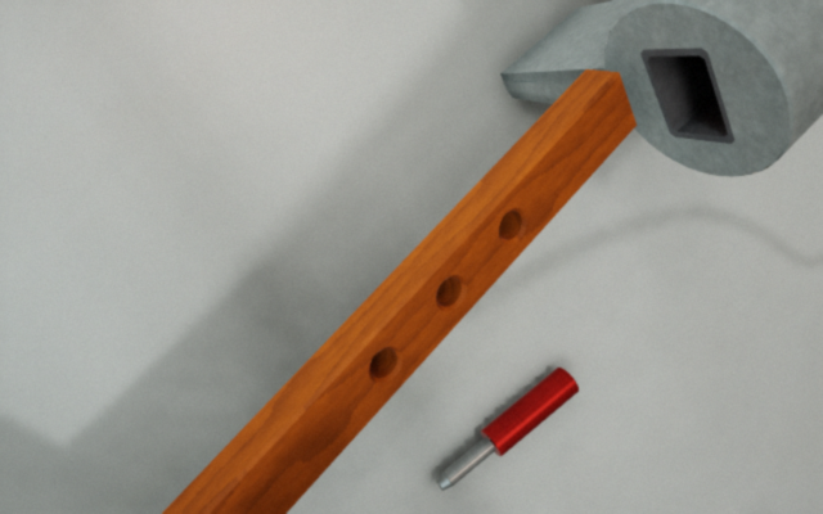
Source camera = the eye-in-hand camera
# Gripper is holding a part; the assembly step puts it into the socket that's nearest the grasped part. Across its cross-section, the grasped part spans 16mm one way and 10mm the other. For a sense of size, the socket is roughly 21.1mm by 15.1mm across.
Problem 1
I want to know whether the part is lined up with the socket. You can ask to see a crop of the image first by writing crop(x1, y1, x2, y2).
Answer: crop(380, 0, 800, 420)
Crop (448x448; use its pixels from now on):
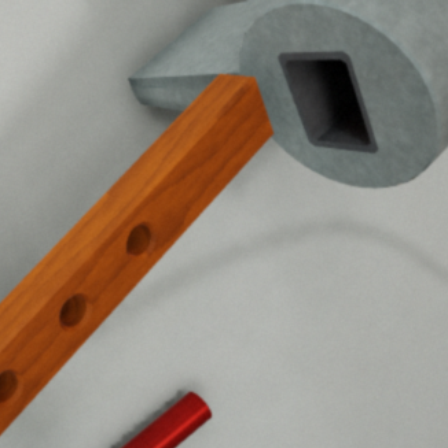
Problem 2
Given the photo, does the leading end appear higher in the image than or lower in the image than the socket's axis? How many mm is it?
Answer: 12 mm higher
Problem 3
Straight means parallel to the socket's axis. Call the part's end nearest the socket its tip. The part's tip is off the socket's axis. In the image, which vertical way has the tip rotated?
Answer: Up
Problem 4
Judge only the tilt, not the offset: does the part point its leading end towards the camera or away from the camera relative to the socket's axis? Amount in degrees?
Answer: 1 degree away
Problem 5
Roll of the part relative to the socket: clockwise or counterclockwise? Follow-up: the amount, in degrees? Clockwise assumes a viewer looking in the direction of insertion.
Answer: 7 degrees clockwise
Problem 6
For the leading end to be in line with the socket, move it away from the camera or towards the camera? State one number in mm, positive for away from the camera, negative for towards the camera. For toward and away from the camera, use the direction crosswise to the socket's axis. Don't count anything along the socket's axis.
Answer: -7
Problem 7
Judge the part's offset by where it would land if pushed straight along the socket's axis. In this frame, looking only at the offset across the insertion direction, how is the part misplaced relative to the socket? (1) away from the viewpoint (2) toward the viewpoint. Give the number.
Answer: 1
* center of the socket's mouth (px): (327, 103)
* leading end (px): (248, 102)
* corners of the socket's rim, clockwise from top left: (283, 60), (344, 59), (372, 146), (312, 139)
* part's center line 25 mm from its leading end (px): (176, 179)
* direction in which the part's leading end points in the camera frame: [0.68, -0.71, 0.21]
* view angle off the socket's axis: 52 degrees
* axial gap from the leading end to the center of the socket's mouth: 8 mm
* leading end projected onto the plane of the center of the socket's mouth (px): (273, 79)
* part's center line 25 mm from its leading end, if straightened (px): (169, 174)
